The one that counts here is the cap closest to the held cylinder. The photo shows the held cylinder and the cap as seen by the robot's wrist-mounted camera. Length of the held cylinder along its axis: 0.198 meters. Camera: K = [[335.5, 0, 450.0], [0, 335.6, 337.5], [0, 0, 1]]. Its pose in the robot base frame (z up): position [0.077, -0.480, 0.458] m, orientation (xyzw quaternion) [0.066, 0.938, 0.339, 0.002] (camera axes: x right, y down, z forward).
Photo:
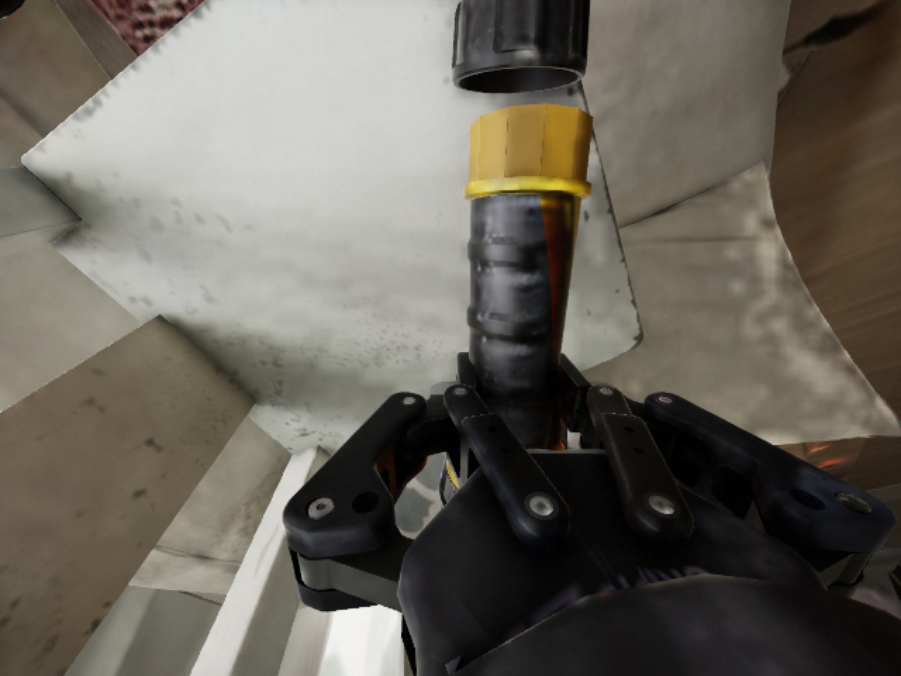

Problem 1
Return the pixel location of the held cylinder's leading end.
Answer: (529, 126)

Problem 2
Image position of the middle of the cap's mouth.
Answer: (516, 82)

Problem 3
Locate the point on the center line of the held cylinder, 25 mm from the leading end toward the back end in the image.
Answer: (525, 196)

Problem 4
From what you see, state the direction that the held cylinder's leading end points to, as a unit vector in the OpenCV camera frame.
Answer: [0.01, -0.96, -0.28]

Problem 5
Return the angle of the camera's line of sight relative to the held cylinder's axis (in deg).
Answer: 74.1

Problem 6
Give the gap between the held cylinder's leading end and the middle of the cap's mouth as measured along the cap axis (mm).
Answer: 16.6

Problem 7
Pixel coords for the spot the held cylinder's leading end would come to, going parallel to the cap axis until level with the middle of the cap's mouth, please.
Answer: (533, 73)

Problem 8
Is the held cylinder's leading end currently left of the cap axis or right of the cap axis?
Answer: Right

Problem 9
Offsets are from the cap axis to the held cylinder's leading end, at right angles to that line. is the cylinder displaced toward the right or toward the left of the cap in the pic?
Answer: toward the right

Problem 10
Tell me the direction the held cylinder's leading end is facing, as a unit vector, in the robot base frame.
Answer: [-0.14, -0.91, -0.40]

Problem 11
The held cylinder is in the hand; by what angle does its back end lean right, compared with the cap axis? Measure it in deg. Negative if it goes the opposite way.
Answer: 0.2

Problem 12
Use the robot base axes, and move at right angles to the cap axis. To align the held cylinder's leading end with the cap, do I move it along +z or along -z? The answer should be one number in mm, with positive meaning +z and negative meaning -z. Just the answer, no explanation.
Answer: -14.4

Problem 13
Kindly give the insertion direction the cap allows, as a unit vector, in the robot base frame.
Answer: [-0.11, -0.97, -0.21]

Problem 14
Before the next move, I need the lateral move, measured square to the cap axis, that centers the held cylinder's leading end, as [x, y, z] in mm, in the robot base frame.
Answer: [3.7, 2.6, -14.4]

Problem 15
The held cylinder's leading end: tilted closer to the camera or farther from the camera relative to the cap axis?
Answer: Farther

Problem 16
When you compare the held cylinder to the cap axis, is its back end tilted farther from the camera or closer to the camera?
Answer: Closer

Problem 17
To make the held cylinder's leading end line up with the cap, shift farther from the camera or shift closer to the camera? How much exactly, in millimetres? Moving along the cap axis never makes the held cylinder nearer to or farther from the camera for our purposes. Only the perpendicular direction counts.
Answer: Hard to tell from this view: somewhere between 10.0 mm farther and 23.0 mm farther. A closer look or another angle would help.

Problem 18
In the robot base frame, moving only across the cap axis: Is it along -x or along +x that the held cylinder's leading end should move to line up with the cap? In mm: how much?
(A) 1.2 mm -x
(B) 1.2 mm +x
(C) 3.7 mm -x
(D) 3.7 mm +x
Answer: D

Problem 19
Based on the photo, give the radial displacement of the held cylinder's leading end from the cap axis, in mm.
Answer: 15.1
